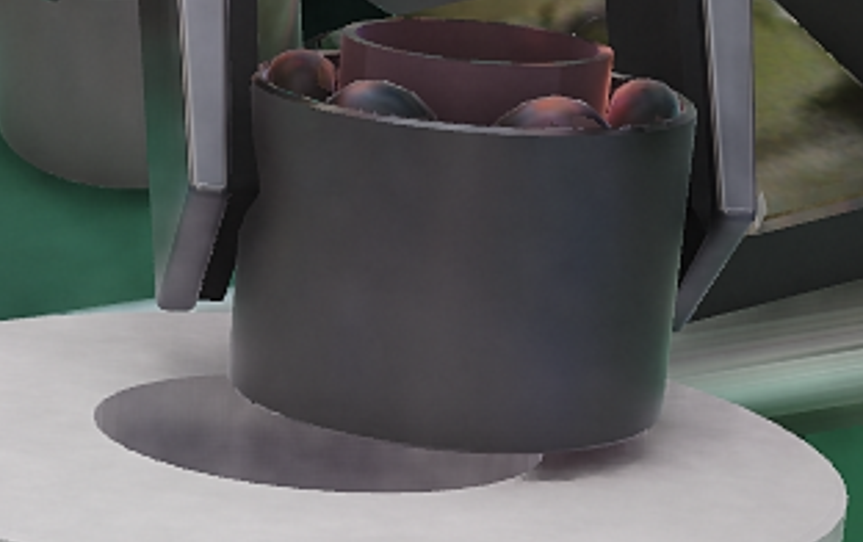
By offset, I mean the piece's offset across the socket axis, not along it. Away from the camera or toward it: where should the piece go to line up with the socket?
Toward it
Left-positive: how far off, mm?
-12.5 mm
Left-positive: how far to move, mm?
12.5 mm
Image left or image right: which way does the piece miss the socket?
Image right
